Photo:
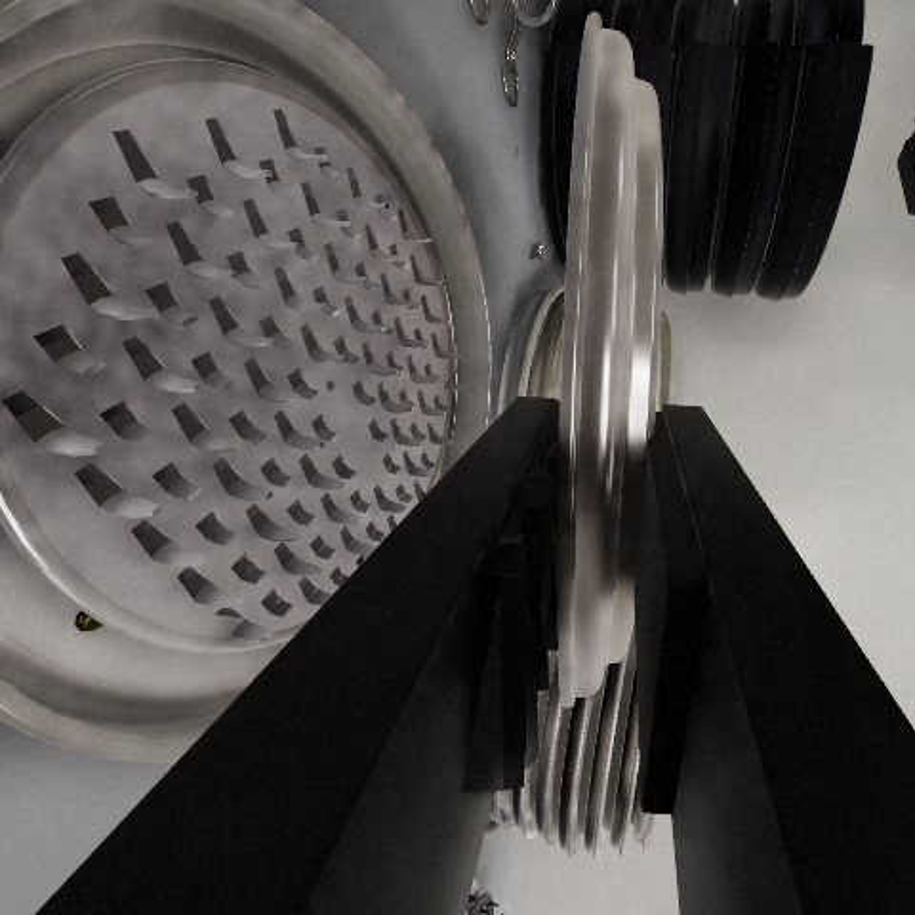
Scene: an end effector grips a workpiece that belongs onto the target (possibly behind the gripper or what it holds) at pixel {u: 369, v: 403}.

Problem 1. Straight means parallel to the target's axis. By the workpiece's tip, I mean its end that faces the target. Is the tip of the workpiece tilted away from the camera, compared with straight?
No
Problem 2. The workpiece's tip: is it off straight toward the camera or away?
Toward, by 11°.
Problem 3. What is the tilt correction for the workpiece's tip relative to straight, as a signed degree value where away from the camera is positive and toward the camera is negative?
+11°
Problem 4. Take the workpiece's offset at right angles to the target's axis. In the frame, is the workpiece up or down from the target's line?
It's up from the line in the frame.
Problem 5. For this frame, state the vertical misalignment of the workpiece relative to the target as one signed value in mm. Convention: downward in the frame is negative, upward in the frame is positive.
+8.4 mm
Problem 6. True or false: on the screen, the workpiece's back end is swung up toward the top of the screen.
True
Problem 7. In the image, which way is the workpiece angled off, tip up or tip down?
Tip down
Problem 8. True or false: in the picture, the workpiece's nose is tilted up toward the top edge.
False
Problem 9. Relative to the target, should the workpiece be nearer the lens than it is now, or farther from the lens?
Nearer
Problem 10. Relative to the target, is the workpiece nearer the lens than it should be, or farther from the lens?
Farther
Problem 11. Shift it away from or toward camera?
Toward
